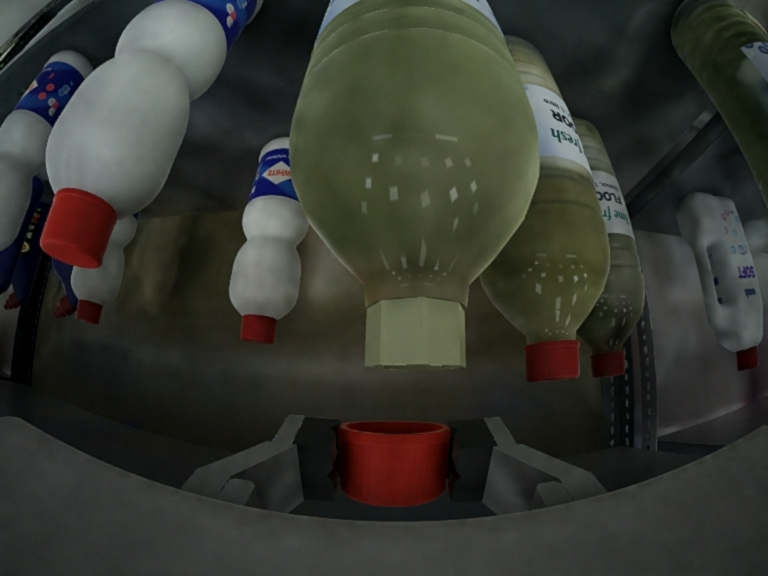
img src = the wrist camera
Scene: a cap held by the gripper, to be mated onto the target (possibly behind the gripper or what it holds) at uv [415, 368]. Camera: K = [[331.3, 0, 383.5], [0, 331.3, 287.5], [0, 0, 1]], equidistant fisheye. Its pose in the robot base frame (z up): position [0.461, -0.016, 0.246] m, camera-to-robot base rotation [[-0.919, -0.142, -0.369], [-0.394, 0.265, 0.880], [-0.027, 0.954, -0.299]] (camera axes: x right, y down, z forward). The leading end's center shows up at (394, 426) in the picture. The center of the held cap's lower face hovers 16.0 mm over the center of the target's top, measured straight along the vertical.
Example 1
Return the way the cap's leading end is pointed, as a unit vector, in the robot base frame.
[0.01, -0.01, -1.00]

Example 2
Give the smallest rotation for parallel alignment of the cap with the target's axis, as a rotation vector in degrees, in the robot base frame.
[1, 1, 0]

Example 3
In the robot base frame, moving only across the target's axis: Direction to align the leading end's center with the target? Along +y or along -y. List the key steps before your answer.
Move right ≈ 5.1 mm, along [-0.89, -0.45, 0.00]
Move farther from the camera ≈ -9.3 mm, along [-0.45, 0.89, 0.00]
y: 5.1 × -0.45 + -9.3 × 0.89 = -10.6 mm
=> -y

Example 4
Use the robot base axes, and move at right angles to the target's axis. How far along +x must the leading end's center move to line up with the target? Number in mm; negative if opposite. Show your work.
Move right ≈ 5.1 mm, along [-0.89, -0.45, 0.00]
Move farther from the camera ≈ -9.3 mm, along [-0.45, 0.89, 0.00]
x: 5.1 × -0.89 + -9.3 × -0.45 = -0.4 mm
=> -0.4
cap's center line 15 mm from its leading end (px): (393, 477)
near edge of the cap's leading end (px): (392, 435)
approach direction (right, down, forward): [0.03, -0.95, 0.30]
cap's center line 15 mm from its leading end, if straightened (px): (392, 478)
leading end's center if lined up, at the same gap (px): (414, 431)
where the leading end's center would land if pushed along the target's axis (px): (395, 369)
